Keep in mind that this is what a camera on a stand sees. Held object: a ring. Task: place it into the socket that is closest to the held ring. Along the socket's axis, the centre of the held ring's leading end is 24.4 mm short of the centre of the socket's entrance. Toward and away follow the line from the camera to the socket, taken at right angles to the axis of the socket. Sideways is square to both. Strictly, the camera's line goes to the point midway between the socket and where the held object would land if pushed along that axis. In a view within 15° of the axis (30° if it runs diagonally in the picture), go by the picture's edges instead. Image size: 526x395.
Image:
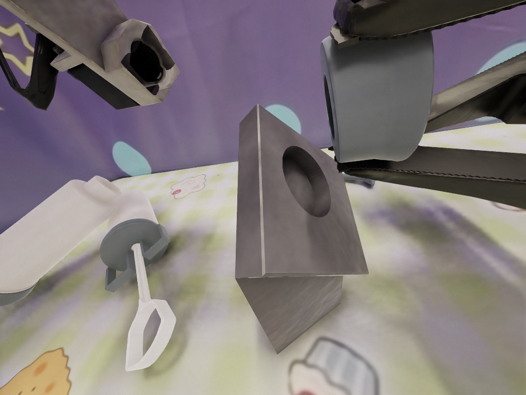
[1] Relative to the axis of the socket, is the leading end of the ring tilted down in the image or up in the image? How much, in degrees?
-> Up, 19 degrees

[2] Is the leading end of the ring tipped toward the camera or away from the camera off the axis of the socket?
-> Toward

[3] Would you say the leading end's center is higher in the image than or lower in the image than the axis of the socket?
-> Higher

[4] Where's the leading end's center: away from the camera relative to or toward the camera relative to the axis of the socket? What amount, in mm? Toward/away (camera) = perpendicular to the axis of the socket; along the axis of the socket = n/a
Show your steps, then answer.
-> Leading end at [329, 109], socket at [309, 180]
Gap along the axis ≈ 24.4 mm
Pushed straight in, it lands at [270, 153]
Its miss has a component of 20.1 px toward the camera
Scale that way ≈ 1.26 px/mm
Offset = 20.1 / 1.26 = 16.0 mm
Answer: Toward, 16.0 mm
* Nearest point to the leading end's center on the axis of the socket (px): [366, 151]
